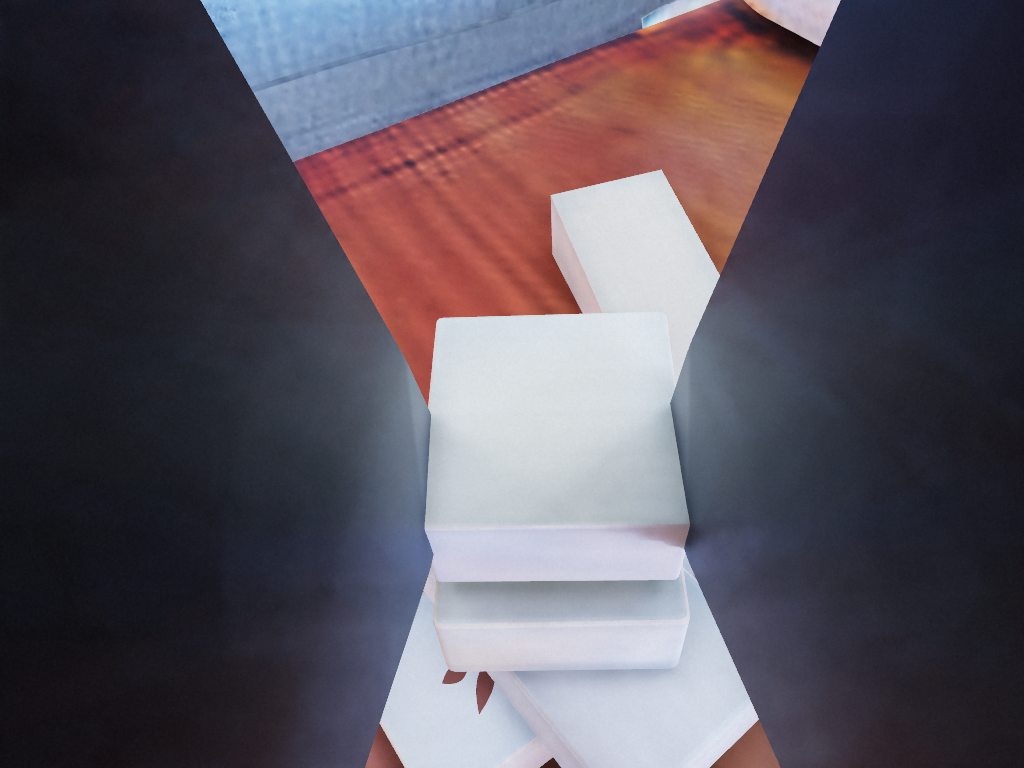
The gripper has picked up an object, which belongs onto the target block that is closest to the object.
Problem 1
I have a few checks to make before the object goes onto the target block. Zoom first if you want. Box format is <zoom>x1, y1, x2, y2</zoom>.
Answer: <zoom>320, 238, 850, 768</zoom>
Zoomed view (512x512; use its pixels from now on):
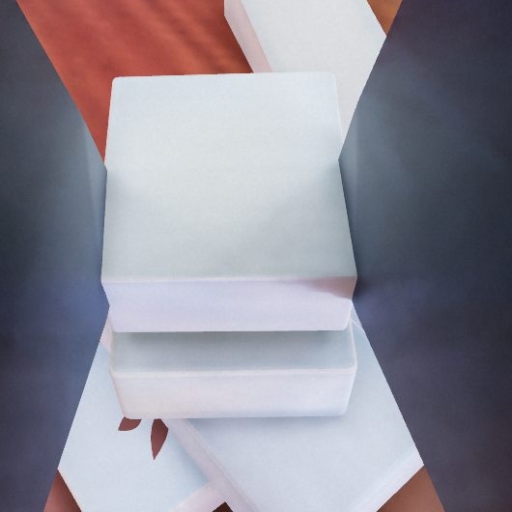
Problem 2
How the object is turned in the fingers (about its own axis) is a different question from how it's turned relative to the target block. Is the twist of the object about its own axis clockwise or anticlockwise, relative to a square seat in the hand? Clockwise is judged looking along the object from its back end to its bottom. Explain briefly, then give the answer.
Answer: Across its bottom, its midline runs from (119,229) to (335,225)
Square in the fingers, that would run from (119,232) to (335,222)
So it's rolled about 2° clockwise
So: Clockwise
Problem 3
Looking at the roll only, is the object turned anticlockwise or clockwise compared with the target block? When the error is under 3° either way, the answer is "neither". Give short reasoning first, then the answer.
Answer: Across its bottom, its midline runs from (119,229) to (335,225)
Matched to the target block, that would run from (119,231) to (335,223)
So it's rolled about 1° clockwise
So: neither
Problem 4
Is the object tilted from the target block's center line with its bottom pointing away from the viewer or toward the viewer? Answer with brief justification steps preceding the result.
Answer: If it were straight, the object would be seen about 34° from end-on
It's seen about 30° from end-on
Its back end leans 34 - 30 = 4° toward the viewer, so its bottom points away from the viewer
So: Away
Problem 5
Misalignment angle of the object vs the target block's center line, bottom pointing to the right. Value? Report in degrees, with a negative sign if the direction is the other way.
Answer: 0
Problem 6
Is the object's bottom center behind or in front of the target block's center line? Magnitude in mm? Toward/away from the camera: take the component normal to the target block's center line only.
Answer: 4.0 mm behind
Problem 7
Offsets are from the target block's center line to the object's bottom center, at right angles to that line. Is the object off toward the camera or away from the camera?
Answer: away from the camera
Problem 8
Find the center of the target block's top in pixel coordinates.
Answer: (228,266)
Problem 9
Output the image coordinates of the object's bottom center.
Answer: (226,227)
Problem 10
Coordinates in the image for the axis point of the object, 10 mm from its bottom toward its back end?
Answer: (224,186)
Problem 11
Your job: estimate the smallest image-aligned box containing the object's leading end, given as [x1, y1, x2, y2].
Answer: [110, 136, 347, 333]
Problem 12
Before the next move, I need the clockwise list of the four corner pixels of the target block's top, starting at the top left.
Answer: (120,181), (330,173), (361,371), (106,378)
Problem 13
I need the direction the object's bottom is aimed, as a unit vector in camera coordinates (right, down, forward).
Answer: [0.06, 0.59, 0.80]
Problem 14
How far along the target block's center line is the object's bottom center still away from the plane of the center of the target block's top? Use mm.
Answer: 3.5 mm
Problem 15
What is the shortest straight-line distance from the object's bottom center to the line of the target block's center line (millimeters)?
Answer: 4.0
